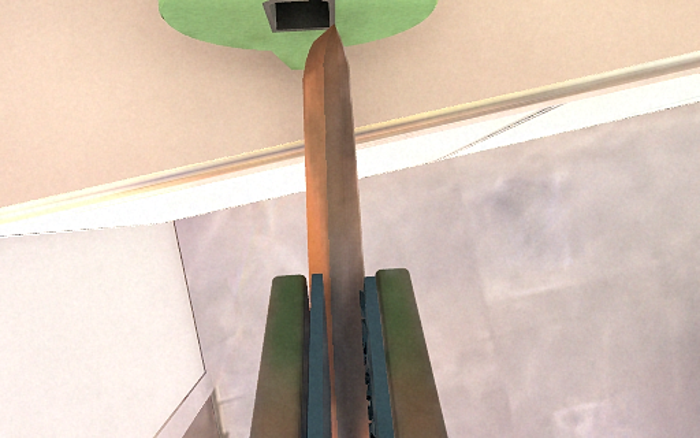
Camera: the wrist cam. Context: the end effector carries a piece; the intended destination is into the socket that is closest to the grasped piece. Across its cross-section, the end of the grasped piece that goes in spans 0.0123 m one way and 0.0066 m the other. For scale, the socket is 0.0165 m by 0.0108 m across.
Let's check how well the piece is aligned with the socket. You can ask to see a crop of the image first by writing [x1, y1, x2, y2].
[150, 0, 490, 340]
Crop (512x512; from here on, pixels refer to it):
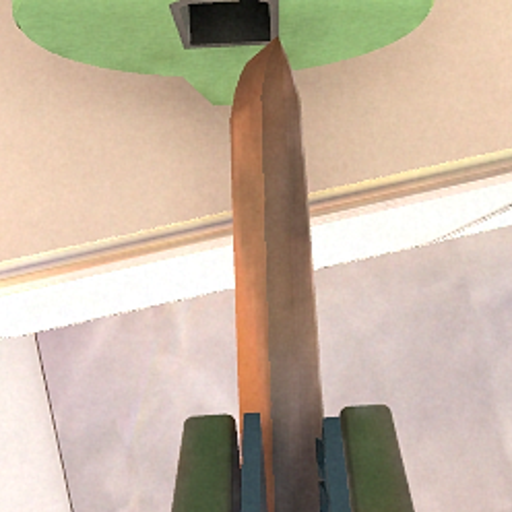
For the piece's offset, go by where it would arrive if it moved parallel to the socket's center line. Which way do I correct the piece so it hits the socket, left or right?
left
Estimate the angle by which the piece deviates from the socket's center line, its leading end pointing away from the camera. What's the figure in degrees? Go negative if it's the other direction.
2
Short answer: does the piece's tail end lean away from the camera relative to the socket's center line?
no
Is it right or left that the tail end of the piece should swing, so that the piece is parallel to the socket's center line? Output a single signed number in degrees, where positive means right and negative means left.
0
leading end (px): [261, 49]
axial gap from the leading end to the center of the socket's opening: 3.2 mm
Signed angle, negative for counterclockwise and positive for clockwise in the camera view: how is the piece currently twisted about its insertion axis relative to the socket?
23°
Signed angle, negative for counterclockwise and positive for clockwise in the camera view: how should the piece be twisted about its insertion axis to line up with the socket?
-23°
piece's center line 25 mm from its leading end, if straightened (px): [273, 246]
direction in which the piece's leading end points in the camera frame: [-0.05, -1.00, 0.02]
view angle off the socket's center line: 72 deg
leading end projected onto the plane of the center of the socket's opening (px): [260, 23]
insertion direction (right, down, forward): [-0.06, -1.00, -0.02]
